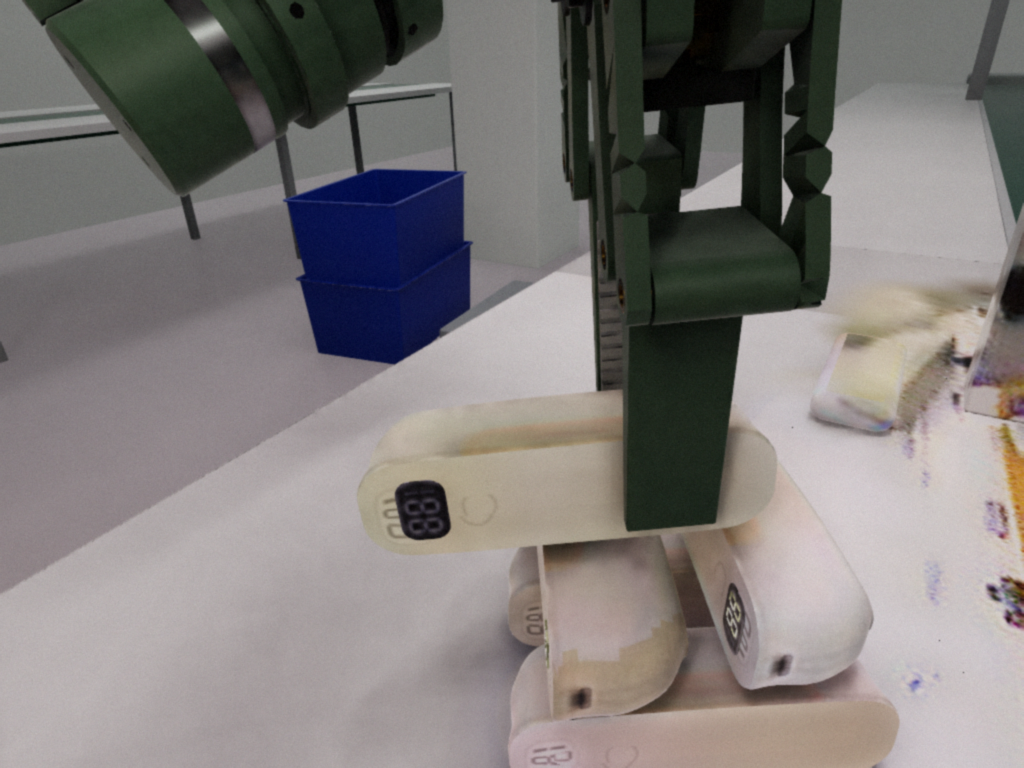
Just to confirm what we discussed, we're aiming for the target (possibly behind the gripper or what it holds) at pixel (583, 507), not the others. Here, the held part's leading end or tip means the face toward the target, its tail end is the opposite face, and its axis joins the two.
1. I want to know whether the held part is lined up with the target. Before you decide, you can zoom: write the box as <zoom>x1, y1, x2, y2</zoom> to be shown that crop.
<zoom>340, 258, 850, 768</zoom>
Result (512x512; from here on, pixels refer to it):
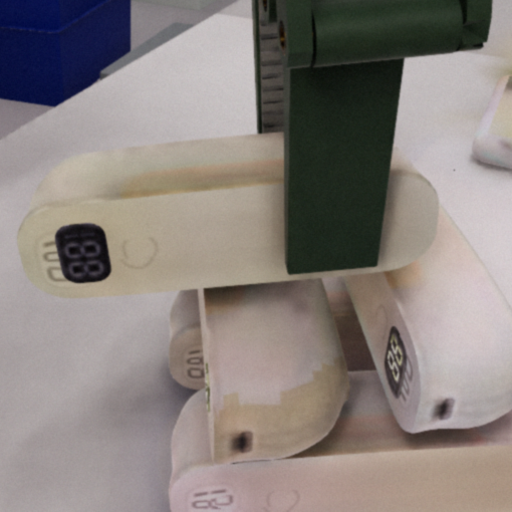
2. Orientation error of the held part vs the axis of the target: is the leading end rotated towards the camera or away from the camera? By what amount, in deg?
0.7° away
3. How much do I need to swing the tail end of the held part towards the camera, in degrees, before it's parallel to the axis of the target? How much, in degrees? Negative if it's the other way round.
-0.7
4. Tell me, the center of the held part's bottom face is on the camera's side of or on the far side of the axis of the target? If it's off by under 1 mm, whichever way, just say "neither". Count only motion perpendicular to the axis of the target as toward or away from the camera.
camera's side
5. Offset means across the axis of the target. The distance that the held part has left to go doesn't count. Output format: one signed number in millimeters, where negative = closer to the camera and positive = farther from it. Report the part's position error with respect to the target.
-12
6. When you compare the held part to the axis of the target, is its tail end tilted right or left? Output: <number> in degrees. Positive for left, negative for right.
3.5
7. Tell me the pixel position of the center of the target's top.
(244, 250)
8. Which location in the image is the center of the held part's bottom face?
(225, 255)
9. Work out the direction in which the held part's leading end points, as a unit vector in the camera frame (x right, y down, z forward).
[0.09, 0.88, 0.46]
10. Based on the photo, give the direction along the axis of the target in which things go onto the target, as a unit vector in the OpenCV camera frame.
[0.03, 0.89, 0.46]
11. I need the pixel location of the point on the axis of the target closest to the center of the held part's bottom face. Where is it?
(244, 231)
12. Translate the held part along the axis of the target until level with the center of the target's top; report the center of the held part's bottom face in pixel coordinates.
(225, 274)
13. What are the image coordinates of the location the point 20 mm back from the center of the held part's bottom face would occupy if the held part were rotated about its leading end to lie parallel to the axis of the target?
(226, 199)
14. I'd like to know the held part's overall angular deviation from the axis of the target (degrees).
3.6
